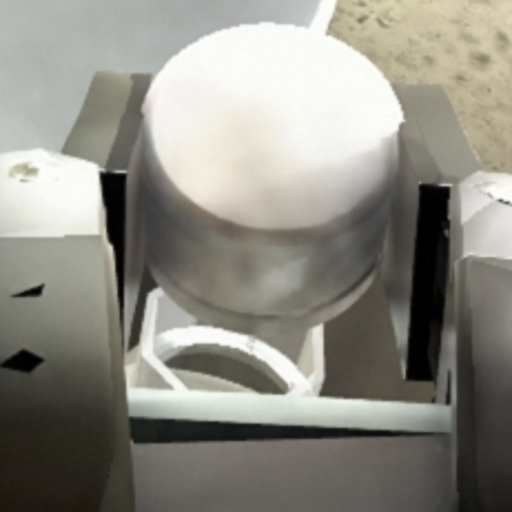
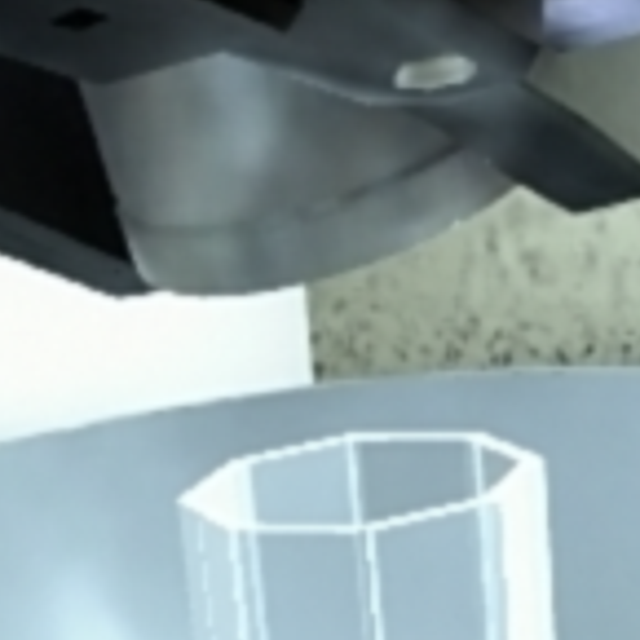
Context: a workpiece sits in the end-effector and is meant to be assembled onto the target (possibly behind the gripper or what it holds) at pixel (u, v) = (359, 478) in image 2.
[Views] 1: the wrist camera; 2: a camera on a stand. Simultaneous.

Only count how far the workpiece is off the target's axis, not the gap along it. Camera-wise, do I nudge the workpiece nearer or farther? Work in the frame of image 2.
nearer
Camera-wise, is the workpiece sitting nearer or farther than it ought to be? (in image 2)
farther
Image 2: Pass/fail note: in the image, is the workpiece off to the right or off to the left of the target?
Off to the right
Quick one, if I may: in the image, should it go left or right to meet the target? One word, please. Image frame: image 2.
left
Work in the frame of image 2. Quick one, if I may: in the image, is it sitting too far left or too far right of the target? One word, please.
right
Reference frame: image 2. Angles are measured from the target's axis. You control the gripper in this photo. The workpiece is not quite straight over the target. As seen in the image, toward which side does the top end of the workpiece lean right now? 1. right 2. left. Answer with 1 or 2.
2
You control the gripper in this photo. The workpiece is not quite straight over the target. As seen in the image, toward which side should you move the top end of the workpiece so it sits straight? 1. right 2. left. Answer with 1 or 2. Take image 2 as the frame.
1
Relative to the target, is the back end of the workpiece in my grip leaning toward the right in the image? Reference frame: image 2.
No
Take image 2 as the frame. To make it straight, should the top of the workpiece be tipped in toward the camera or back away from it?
It should be tipped 12 degrees back away from the camera.
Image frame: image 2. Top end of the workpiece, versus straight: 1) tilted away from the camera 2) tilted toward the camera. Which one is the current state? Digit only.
2
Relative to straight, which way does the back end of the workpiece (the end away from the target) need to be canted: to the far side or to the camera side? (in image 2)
Far side
